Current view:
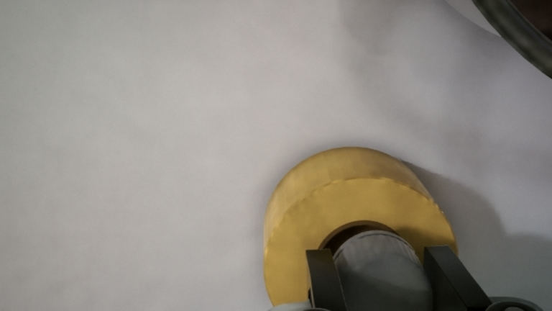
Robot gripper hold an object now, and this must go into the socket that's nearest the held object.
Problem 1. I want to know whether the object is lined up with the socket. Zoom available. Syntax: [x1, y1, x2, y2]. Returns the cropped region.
[260, 111, 460, 311]
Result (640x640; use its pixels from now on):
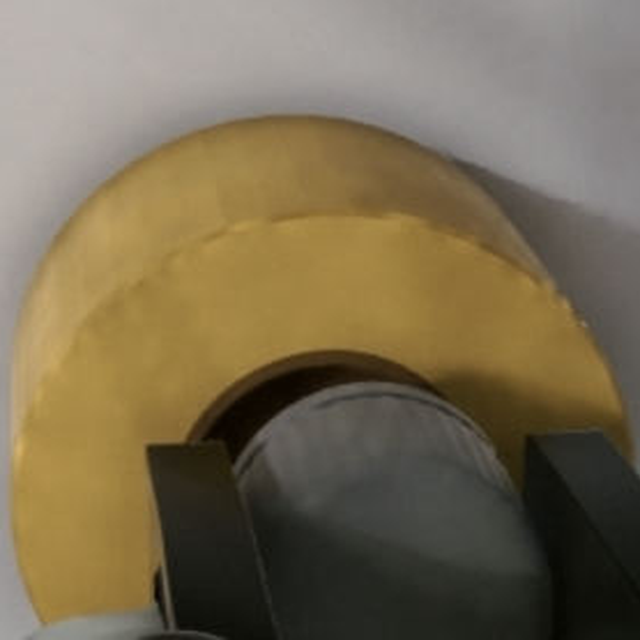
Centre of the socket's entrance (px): (324, 506)
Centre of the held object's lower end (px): (364, 534)
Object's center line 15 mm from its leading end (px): (394, 613)
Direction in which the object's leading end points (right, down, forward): [0.00, -0.24, 0.97]
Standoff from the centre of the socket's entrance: 15.2 mm
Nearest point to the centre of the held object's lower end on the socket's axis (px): (349, 586)
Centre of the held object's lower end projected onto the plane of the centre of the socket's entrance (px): (337, 457)
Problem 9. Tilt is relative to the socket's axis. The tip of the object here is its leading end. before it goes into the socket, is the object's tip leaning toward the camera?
no
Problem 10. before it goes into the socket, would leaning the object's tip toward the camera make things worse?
no
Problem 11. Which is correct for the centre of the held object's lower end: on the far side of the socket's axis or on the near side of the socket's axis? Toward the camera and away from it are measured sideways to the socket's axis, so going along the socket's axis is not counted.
Near side
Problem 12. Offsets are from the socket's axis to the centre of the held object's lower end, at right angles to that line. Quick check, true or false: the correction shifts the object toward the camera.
False
